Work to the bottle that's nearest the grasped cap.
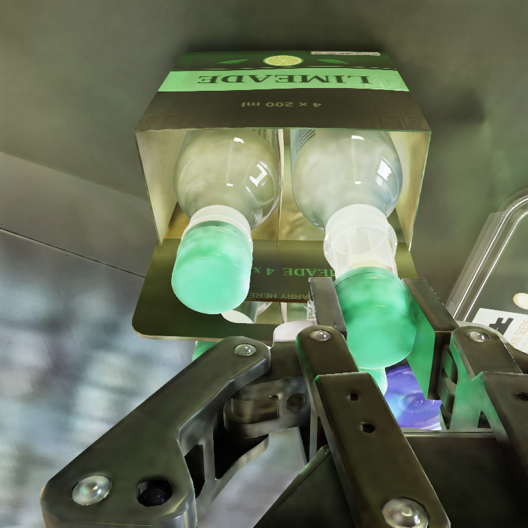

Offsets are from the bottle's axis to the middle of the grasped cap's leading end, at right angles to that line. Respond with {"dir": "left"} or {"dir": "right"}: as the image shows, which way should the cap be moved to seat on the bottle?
{"dir": "right"}

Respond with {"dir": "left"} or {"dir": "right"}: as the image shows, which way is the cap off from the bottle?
{"dir": "left"}

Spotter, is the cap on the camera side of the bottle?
No
